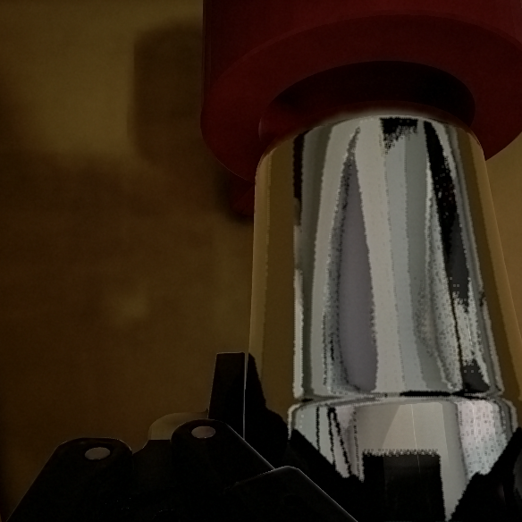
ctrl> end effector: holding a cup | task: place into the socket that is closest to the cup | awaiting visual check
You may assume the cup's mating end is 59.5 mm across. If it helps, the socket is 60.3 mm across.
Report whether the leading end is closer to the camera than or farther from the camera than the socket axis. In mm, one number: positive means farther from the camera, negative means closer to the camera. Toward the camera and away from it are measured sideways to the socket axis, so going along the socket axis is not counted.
-10

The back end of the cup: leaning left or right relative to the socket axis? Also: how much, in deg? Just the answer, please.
1° right

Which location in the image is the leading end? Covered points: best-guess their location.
[364, 155]

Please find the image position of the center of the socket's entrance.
[363, 128]

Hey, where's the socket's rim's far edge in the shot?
[367, 176]

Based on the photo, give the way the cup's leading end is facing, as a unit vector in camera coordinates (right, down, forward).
[-0.01, -0.95, 0.31]

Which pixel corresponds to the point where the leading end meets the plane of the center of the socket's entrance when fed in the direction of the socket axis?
[360, 108]
